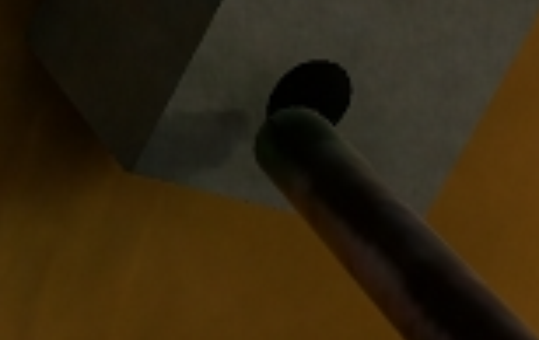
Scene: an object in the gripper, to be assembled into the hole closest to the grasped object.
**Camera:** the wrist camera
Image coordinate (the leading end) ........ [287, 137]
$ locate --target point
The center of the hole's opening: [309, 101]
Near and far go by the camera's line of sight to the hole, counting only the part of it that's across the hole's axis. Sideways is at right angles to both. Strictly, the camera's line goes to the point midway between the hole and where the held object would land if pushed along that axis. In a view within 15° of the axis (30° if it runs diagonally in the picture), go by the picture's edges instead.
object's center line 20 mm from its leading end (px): [349, 207]
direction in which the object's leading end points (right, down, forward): [-0.39, -0.26, 0.88]
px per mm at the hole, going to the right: 8.9
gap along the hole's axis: 3.8 mm
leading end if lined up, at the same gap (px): [325, 117]
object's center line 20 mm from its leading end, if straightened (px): [374, 233]
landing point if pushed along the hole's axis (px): [271, 120]
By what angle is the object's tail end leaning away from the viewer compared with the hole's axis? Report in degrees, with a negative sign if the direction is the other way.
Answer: -14
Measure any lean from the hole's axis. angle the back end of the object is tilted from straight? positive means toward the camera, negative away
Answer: +14°
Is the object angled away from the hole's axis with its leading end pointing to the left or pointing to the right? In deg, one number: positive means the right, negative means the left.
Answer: 0
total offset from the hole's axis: 4.9 mm
